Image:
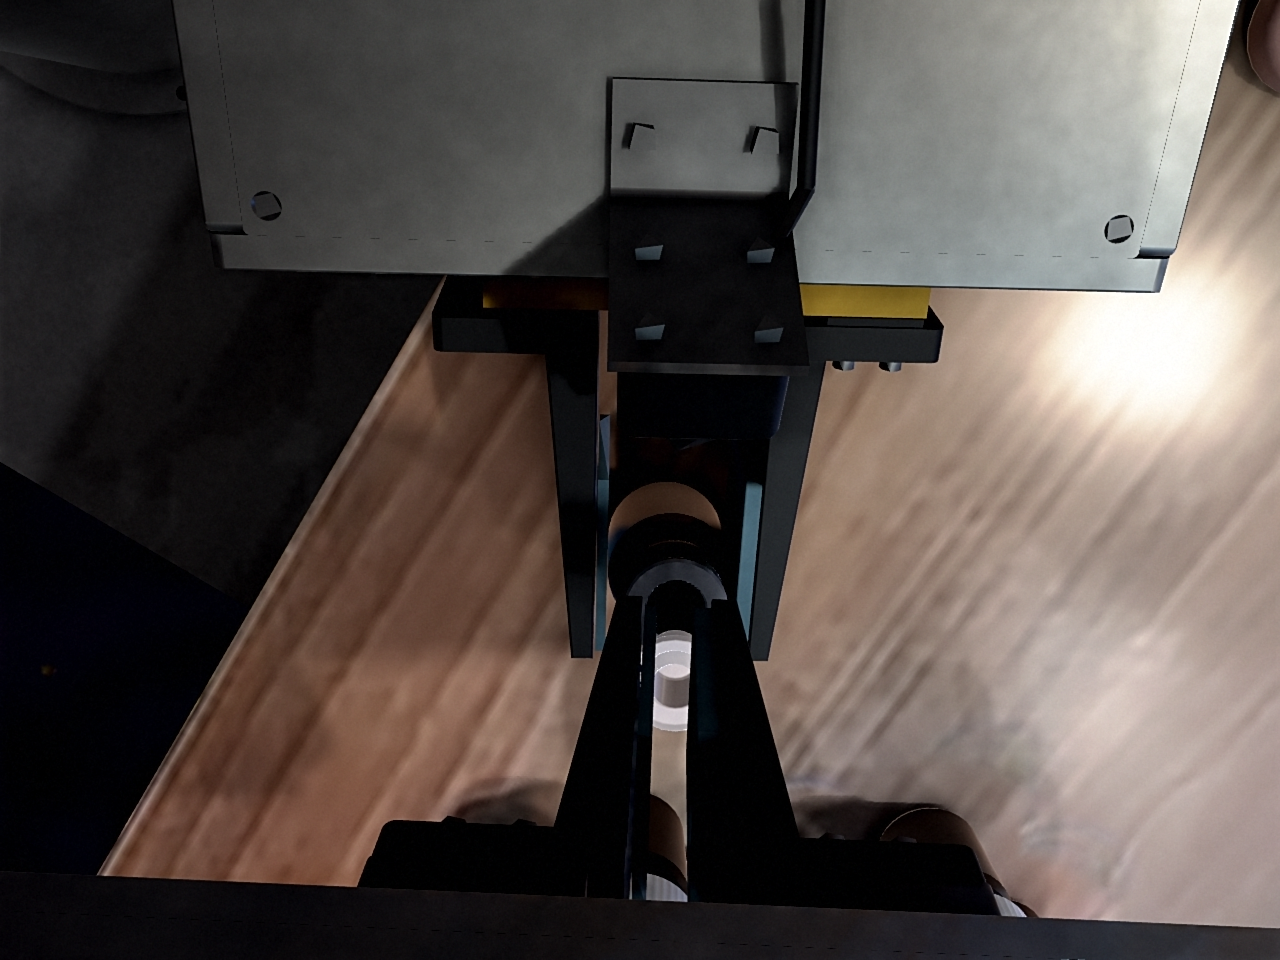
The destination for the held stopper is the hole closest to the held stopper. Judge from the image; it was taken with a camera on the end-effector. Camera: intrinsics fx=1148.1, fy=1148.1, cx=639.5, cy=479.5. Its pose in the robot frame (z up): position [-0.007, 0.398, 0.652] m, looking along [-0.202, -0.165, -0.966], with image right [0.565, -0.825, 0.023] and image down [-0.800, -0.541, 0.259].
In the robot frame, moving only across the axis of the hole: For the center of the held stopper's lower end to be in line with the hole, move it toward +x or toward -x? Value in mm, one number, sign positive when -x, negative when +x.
-5.4
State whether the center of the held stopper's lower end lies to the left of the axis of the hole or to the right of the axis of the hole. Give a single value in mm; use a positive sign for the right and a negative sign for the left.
-1.2
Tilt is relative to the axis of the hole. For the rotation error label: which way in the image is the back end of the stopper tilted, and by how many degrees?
Left, 3°
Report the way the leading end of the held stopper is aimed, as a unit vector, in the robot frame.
[0.05, -0.03, -1.00]
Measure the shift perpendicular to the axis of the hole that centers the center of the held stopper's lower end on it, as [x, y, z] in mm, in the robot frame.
[5.4, 3.3, 0.0]
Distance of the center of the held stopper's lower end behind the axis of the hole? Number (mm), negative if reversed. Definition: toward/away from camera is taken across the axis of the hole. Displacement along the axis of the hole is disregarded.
6.2
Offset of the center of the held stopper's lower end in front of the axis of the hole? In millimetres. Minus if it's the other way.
-6.2
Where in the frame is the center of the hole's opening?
x=676, y=609
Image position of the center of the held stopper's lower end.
x=675, y=655
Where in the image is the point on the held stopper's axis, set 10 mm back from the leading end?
x=675, y=680
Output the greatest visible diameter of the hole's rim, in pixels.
60
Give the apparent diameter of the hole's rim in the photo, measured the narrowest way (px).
56
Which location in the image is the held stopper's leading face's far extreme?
x=678, y=680
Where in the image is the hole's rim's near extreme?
x=672, y=581
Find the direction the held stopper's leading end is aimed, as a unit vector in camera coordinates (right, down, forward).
[0.03, -0.28, 0.96]
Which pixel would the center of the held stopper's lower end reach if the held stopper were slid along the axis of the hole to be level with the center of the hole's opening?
x=673, y=642
